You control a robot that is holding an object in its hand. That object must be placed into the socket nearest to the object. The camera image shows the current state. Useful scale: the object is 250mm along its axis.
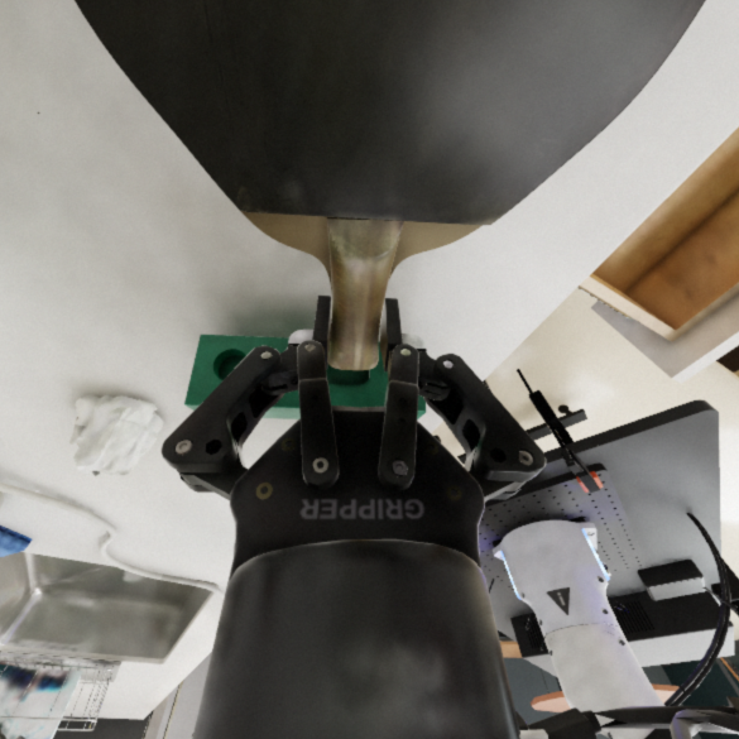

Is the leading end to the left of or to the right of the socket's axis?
right
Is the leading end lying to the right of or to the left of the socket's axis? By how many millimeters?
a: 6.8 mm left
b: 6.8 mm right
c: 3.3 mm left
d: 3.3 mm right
d
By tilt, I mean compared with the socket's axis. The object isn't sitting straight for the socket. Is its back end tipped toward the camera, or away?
Away
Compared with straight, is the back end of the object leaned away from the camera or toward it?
Away from the camera
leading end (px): (351, 357)
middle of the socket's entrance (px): (345, 368)
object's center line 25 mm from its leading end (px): (354, 332)
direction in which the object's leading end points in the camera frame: [-0.08, 0.58, 0.81]
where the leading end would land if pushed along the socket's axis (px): (350, 368)
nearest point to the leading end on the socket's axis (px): (346, 357)
